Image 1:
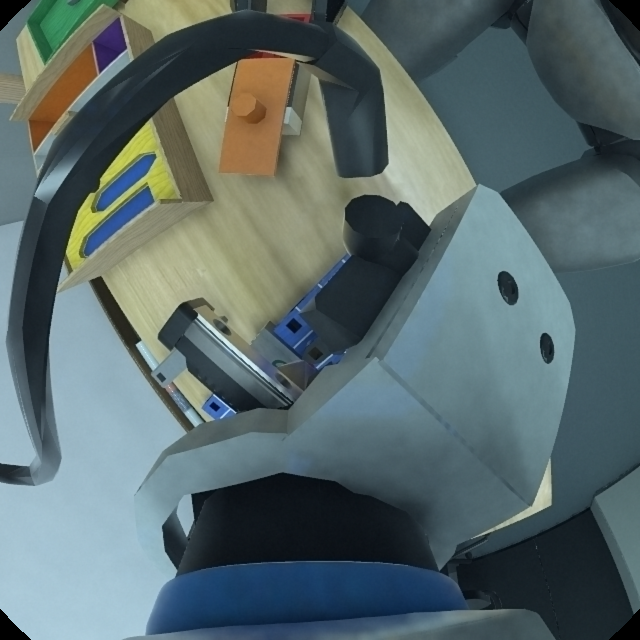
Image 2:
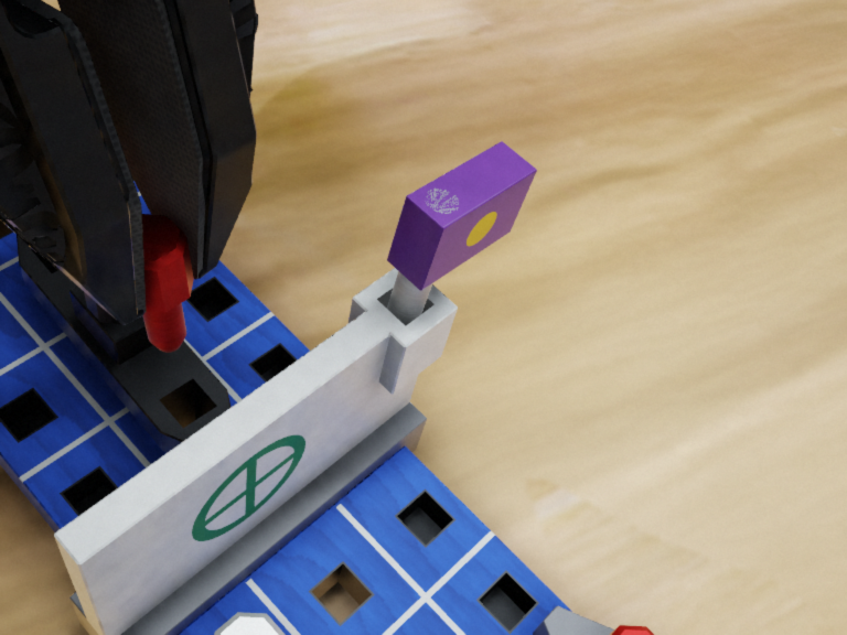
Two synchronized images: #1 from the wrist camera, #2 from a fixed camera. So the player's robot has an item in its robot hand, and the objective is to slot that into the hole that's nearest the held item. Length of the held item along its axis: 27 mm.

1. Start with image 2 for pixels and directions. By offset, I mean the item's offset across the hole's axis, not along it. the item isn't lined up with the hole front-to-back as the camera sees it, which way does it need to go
forward, toward the camera

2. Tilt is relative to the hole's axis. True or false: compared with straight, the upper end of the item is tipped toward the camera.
False

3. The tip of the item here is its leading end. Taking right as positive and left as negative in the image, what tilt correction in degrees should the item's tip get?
-4°

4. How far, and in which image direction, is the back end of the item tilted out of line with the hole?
4° to the left
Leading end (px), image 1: (310, 366)
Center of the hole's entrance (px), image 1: (315, 353)
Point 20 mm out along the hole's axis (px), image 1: (310, 369)
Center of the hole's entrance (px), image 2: (188, 402)
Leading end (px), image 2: (169, 343)
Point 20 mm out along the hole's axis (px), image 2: (184, 346)
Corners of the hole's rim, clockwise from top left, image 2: (158, 399), (193, 378), (217, 406), (183, 428)
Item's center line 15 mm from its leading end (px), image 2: (157, 287)
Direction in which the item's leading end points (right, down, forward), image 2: [-0.09, 0.60, 0.79]
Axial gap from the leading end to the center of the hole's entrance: 20.3 mm
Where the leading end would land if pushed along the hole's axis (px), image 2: (174, 401)
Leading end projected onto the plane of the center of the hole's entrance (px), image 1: (315, 350)
